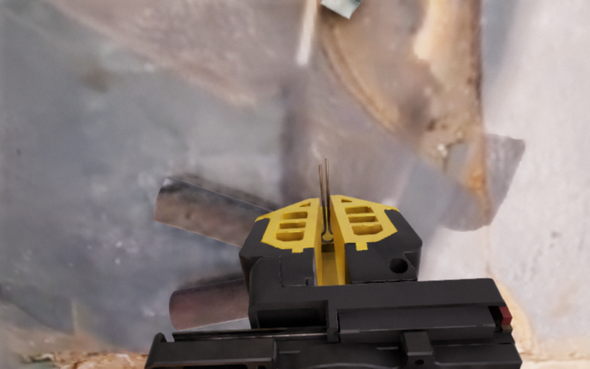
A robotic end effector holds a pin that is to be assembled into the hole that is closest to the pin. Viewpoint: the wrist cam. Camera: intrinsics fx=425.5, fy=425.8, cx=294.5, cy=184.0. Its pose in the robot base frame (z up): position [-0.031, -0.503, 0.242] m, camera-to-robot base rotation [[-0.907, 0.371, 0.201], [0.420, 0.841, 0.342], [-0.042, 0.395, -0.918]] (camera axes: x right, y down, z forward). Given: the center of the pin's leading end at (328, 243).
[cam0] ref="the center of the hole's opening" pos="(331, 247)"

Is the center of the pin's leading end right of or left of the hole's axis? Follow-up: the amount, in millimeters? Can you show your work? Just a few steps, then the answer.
Leading end at (328, 243), hole at (331, 247)
Gap along the axis ≈ 3.0 mm
Pushed straight in, it lands at (328, 247)
Its miss has a component of 3.4 px left
Scale that way ≈ 1.97 px/mm
Offset = 3.4 / 1.97 = 1.7 mm
=> left, 1.7 mm
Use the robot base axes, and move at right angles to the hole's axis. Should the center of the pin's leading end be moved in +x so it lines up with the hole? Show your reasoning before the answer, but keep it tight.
Move right ≈ 1.7 mm, along [-0.94, 0.35, 0.01]
Move away from the camera ≈ -0.4 mm, along [-0.11, -0.29, -0.95]
x: 1.7 × -0.94 + -0.4 × -0.11 = -1.6 mm
=> no
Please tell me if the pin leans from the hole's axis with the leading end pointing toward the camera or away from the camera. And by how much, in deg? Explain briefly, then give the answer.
Leading end at (328, 243)
30 mm back along its center line: (325, 194)
If it were straight, that would be at (325, 200)
The difference has a component of 6.8 px away from the camera
At about 1.48 px/mm, that's 6.8 / 1.48 = 4.6 mm
Its tail end leans asin(4.6 / 30) = 9° that way, so its leading end points toward the camera
=> toward, 9°
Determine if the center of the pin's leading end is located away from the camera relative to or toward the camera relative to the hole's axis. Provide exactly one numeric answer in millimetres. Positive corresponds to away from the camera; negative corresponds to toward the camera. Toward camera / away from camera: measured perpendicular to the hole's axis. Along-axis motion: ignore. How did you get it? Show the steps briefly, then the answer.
Leading end at (328, 243), hole at (331, 247)
Gap along the axis ≈ 3.0 mm
Pushed straight in, it lands at (328, 247)
Its miss has a component of 0.6 px away from the camera
Scale that way ≈ 1.52 px/mm
Offset = 0.6 / 1.52 = 0.4 mm
=> 0.4
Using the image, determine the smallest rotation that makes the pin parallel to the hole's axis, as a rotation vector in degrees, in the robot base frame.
[-8, 3, 0]
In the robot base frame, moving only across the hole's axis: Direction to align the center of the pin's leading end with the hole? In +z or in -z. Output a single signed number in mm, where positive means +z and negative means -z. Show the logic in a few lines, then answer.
Move right ≈ 1.7 mm, along [-0.94, 0.35, 0.01]
Move away from the camera ≈ -0.4 mm, along [-0.11, -0.29, -0.95]
z: 1.7 × 0.01 + -0.4 × -0.95 = 0.4 mm
=> 0.4
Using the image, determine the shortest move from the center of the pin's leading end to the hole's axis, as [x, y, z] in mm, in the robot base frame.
[-1.6, 0.7, 0.4]
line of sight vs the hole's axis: 40°
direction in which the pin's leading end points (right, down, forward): [0.09, 0.84, 0.54]
